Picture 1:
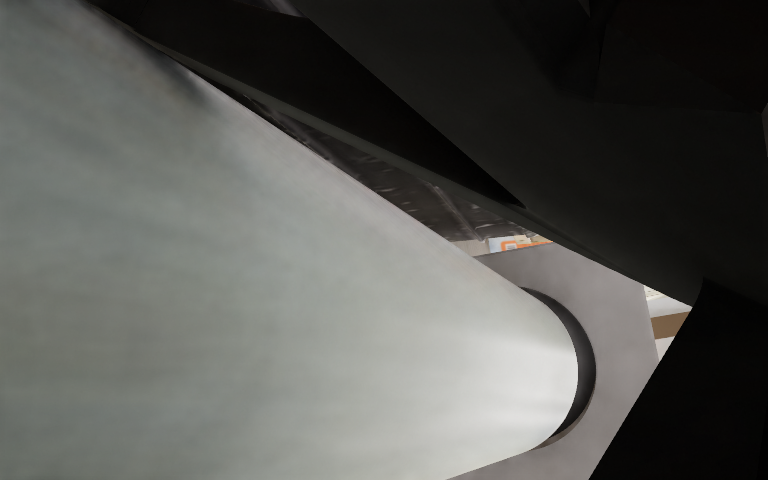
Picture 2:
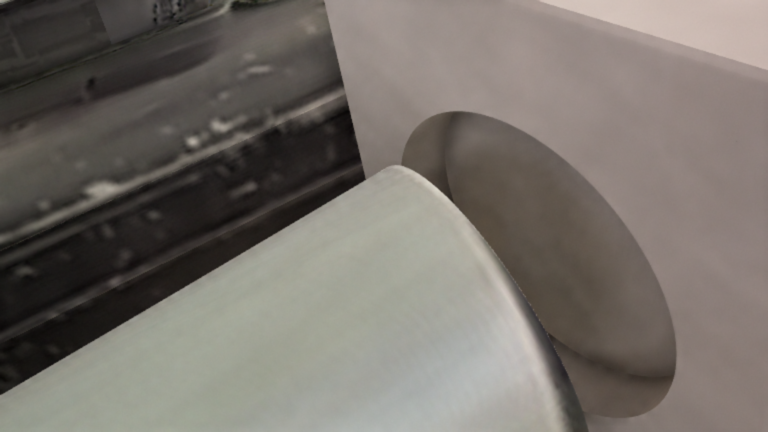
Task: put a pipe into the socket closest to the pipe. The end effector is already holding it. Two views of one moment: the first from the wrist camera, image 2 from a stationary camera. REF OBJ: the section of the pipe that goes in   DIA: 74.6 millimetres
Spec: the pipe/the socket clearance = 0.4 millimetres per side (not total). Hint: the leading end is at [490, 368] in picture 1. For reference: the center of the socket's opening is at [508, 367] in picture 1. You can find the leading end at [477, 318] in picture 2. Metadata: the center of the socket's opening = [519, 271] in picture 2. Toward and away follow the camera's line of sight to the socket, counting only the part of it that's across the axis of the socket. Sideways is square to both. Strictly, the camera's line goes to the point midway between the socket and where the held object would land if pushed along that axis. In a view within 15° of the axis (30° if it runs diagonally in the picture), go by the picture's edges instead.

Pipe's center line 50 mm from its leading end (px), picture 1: [453, 363]
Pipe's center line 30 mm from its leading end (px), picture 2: [357, 396]
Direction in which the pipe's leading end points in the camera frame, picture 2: [0.83, -0.50, 0.22]
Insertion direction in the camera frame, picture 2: [0.75, -0.52, 0.41]
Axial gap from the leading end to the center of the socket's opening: 11.5 mm
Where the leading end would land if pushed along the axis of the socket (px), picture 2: [514, 287]
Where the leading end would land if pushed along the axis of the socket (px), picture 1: [494, 365]
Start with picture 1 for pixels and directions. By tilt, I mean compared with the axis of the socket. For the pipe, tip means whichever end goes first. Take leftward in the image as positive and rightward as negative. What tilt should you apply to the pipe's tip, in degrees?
7°
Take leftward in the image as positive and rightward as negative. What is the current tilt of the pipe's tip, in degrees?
-7°
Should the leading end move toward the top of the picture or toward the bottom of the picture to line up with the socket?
Down
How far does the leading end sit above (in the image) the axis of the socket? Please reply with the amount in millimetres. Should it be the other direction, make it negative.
0.9
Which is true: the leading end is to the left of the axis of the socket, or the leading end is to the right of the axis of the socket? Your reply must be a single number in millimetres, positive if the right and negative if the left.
-6.5
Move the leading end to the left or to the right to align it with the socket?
Right
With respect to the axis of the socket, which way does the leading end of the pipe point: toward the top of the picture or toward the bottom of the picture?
Down
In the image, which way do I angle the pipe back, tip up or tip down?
Tip up
